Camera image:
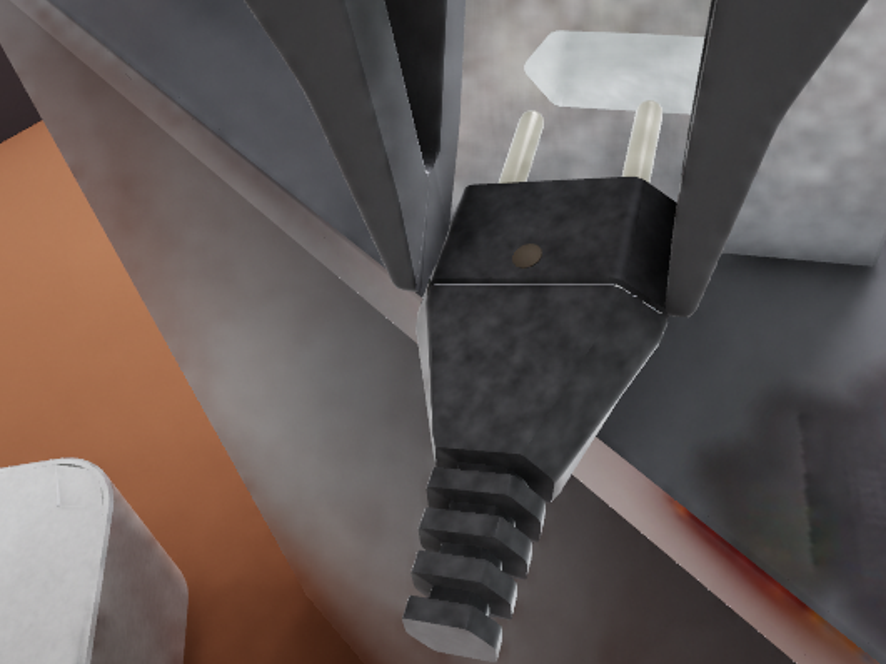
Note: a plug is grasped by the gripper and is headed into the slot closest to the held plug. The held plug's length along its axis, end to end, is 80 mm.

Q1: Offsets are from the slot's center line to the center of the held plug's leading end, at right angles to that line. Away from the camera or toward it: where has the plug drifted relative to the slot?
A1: Away from it
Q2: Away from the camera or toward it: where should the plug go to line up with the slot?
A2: Toward it
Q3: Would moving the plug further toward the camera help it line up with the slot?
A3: Yes
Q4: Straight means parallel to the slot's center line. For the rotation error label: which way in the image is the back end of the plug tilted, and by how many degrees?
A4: Left, 4°
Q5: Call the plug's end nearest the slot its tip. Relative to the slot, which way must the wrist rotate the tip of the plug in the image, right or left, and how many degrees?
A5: Left, 4 degrees
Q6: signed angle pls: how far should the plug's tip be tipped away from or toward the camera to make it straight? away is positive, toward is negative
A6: +2°
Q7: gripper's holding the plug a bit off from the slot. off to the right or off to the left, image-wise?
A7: to the left
